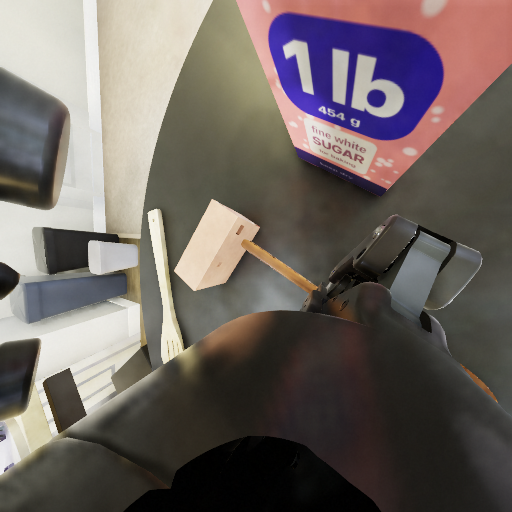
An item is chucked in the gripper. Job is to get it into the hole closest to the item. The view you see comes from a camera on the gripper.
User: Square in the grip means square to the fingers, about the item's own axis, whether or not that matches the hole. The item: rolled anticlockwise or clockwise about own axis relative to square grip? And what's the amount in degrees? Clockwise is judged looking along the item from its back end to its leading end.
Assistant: Unclear from this view: somewhere between 30 deg clockwise and 18 deg anticlockwise. I'd look again from closer, or from another side.
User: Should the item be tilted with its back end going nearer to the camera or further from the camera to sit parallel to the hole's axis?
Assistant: Nearer
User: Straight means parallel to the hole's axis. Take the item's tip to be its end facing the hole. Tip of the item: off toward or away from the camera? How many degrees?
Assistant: Toward, 4°
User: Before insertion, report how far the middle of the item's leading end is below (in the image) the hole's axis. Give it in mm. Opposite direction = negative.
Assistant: 8.2
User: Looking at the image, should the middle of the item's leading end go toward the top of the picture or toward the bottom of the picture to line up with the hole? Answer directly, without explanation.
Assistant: Up
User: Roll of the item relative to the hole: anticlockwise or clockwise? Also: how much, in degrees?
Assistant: Unclear from this view: somewhere between 16 deg clockwise and 32 deg anticlockwise. I'd look again from closer, or from another side.
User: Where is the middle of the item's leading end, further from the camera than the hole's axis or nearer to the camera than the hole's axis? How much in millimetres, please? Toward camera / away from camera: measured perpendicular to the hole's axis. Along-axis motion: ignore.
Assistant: Unclear from this view: somewhere between 6.0 mm nearer and 4.0 mm further. A closer look or another angle would help.
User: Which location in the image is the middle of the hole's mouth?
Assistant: [240, 230]
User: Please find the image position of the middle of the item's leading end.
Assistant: [243, 241]
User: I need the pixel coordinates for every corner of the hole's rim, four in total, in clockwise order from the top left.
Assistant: [241, 224], [244, 225], [239, 235], [235, 234]
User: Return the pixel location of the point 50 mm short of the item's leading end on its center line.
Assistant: [282, 268]
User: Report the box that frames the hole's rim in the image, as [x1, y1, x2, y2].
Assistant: [235, 224, 244, 235]
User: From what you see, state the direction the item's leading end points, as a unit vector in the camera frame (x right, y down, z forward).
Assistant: [-0.79, -0.56, 0.25]
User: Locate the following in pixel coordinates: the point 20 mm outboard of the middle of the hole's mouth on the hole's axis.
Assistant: [254, 240]
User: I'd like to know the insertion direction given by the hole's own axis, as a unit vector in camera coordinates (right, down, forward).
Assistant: [-0.76, -0.57, 0.31]
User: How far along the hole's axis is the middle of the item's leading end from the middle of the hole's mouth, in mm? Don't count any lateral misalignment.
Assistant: 9.8 mm
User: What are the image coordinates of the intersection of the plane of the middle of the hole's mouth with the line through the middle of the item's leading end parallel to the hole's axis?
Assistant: [236, 236]
